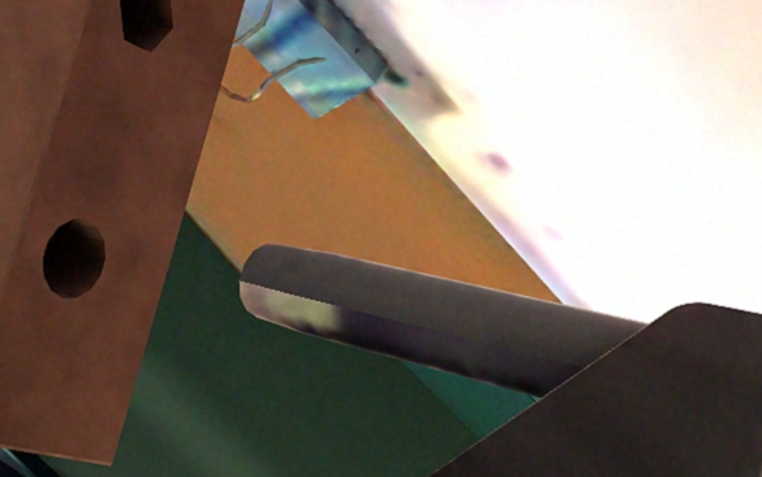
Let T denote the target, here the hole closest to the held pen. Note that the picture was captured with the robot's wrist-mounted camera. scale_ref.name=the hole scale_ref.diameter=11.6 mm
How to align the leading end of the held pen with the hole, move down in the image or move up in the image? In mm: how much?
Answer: down, 3.6 mm
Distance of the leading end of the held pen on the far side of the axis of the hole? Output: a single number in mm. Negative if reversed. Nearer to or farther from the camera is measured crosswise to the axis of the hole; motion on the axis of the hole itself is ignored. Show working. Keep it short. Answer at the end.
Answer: Leading end at (260, 279), hole at (74, 258)
Gap along the axis ≈ 32.4 mm
Pushed straight in, it lands at (97, 238)
Its miss has a component of 16.6 px away from the camera
Scale that way ≈ 5.27 px/mm
Offset = 16.6 / 5.27 = 3.1 mm
Answer: 3.1
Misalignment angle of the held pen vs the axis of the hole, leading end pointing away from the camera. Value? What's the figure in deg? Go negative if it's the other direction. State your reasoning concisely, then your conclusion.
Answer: Leading end at (260, 279)
30 mm back along its center line: (443, 324)
If it were straight, that would be at (456, 327)
The difference has a component of 11.9 px towards the camera
At about 5.09 px/mm, that's 11.9 / 5.09 = 2.3 mm
Its rear end leans asin(2.3 / 30) = 4° that way, so its leading end points away from the camera
Answer: 4
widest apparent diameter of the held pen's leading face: 75 px
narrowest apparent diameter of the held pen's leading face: 53 px
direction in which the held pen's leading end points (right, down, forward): [-0.64, -0.08, 0.76]
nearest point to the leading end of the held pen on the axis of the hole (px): (237, 302)
